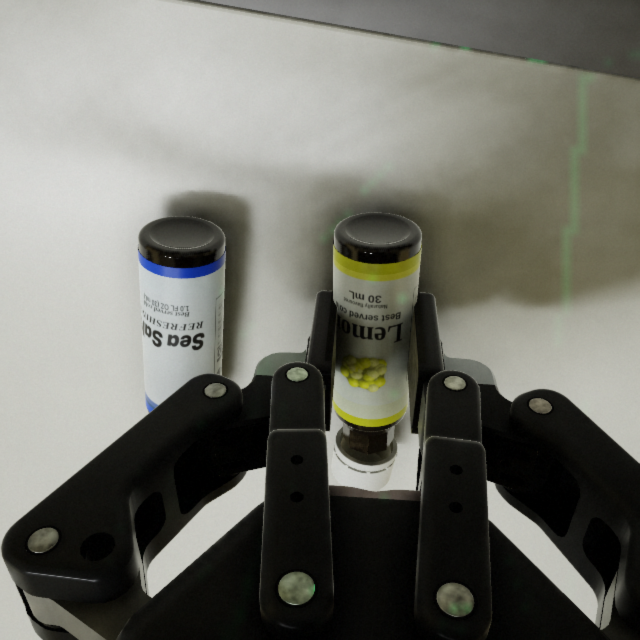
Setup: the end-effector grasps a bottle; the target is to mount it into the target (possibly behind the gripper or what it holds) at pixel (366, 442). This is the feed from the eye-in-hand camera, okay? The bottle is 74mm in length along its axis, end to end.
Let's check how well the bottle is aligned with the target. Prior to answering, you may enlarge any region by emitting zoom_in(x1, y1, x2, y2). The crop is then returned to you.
zoom_in(240, 290, 440, 490)
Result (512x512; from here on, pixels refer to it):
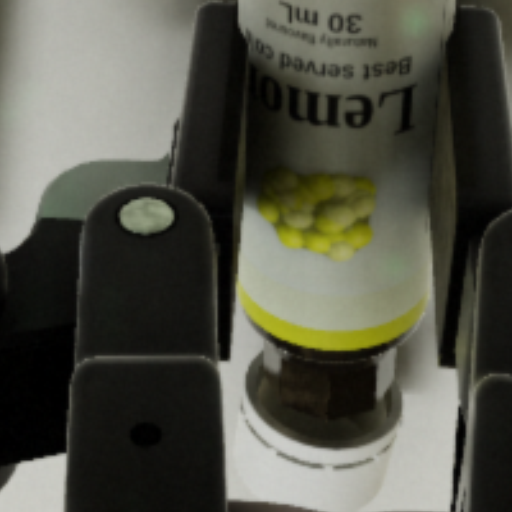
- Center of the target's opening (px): [324, 389]
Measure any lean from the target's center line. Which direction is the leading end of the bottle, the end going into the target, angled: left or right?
right
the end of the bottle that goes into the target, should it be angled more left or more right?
left
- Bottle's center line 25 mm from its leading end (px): [335, 219]
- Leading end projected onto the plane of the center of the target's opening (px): [325, 387]
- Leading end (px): [328, 374]
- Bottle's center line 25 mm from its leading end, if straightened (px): [359, 222]
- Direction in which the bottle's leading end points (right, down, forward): [0.01, 0.83, 0.55]
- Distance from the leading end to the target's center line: 0 mm
